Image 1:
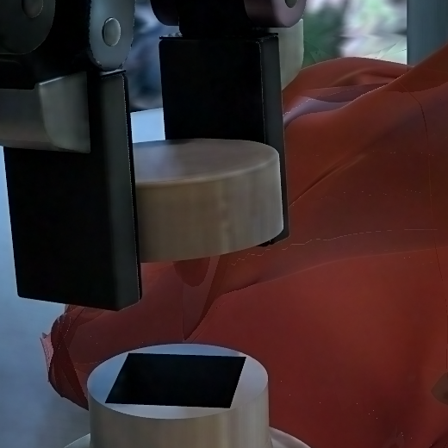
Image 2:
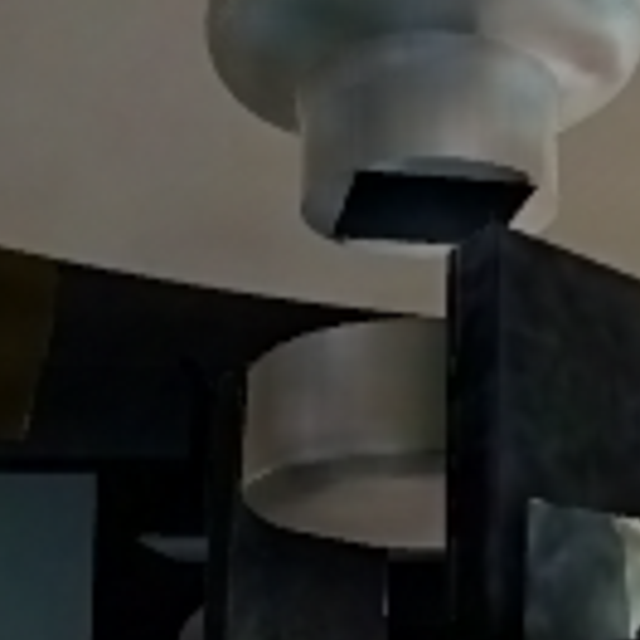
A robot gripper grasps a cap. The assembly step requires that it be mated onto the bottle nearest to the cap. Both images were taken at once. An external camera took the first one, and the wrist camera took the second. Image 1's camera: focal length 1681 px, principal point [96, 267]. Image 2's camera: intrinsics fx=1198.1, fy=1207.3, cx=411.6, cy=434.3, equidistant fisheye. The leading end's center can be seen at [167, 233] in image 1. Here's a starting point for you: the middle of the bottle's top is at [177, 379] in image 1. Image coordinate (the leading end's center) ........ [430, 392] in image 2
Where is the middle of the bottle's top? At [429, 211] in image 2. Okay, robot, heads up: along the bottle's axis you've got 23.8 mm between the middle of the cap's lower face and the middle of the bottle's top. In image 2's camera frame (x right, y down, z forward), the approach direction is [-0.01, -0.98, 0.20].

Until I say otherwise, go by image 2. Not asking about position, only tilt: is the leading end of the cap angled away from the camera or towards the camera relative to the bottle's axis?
Away
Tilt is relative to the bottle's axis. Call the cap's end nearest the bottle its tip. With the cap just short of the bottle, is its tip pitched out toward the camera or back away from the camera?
Back away from the camera
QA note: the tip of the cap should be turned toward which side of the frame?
Left
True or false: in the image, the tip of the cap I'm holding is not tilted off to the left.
True
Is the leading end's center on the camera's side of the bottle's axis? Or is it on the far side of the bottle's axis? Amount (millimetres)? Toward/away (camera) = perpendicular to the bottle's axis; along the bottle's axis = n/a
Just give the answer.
Camera's side, 7.4 mm
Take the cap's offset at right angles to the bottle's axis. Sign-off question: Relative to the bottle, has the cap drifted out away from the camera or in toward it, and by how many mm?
In toward the camera, 7.4 mm
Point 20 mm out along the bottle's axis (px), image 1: [172, 269]
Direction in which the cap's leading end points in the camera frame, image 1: [0.09, 0.97, 0.24]
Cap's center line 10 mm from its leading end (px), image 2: [428, 481]
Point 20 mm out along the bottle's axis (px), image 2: [432, 374]
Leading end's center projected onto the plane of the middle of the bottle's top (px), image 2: [426, 187]
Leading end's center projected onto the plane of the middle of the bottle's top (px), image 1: [173, 362]
